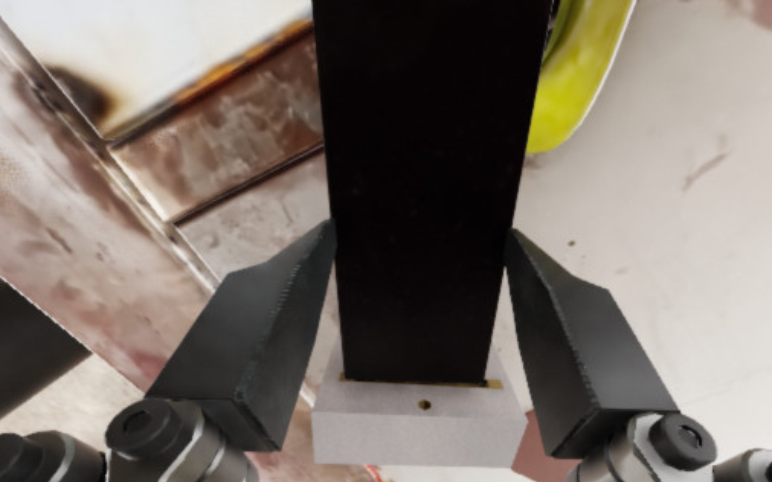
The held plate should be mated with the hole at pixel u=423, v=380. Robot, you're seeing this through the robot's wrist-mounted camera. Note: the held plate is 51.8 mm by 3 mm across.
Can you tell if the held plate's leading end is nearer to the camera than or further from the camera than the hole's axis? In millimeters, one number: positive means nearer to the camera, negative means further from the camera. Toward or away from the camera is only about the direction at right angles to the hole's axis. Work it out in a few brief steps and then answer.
Leading end at [414, 379], hole at [423, 380]
Gap along the axis ≈ 4.2 mm
Pushed straight in, it lands at [413, 388]
Its miss has a component of 9.1 px nearer to the camera
Scale that way ≈ 1.76 px/mm
Offset = 9.1 / 1.76 = 5.2 mm
So: 5.2
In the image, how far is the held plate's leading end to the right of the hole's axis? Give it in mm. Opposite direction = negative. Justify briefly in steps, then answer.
Leading end at [414, 379], hole at [423, 380]
Gap along the axis ≈ 4.2 mm
Pushed straight in, it lands at [413, 388]
Its miss has a component of 8.5 px to the left
Scale that way ≈ 2.57 px/mm
Offset = 8.5 / 2.57 = 3.3 mm
So: -3.3
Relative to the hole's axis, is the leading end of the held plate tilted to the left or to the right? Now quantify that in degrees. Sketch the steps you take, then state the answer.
Leading end at [414, 379]
50 mm back along its center line: [420, 252]
If it were straight, that would be at [430, 252]
The difference has a component of 10.1 px to the left
At about 3.32 px/mm, that's 10.1 / 3.32 = 3.0 mm
Its tail end leans asin(3.0 / 50) = 3° that way, so its leading end points to the right
So: right, 3°
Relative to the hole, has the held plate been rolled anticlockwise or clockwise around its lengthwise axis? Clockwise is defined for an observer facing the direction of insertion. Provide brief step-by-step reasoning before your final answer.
Across its leading end, its midline runs from [345, 377] to [483, 382]
Matched to the hole, that would run from [344, 379] to [482, 380]
So it's rolled about 2° clockwise
So: clockwise
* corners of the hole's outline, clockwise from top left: [355, 373], [487, 379], [489, 387], [353, 380]
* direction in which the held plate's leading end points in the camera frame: [-0.05, 0.88, 0.47]
